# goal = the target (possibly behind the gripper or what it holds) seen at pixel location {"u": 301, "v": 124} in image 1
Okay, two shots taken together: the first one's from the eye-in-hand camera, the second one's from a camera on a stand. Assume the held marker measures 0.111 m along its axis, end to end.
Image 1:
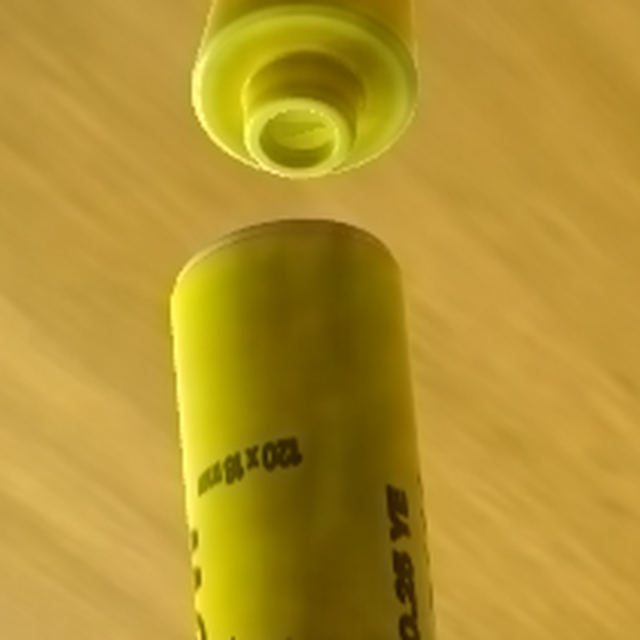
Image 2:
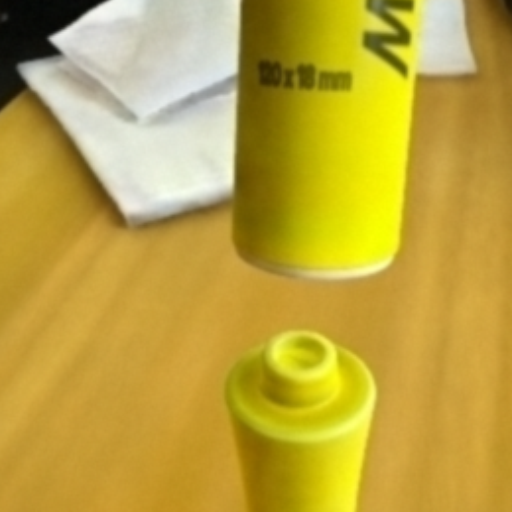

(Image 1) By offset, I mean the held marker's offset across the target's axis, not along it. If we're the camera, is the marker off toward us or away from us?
away from us

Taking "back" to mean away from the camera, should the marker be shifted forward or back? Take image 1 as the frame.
forward

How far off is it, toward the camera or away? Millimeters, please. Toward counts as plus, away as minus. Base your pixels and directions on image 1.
-2 mm

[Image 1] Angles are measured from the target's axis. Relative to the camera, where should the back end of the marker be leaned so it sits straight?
Toward the camera

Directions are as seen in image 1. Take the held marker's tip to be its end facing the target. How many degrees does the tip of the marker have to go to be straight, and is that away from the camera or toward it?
11°, away from the camera

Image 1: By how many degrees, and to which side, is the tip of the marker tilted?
9° to the left

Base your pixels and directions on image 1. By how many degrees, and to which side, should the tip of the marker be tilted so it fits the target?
9° to the right
